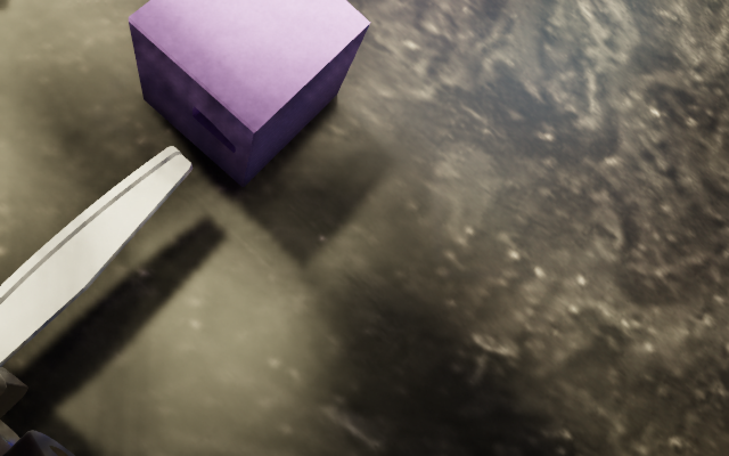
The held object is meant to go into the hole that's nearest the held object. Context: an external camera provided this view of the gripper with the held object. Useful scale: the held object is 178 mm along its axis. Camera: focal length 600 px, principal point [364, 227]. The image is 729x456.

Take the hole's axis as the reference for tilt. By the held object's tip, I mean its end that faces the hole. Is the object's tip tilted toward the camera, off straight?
Yes.

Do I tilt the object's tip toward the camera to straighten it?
No.
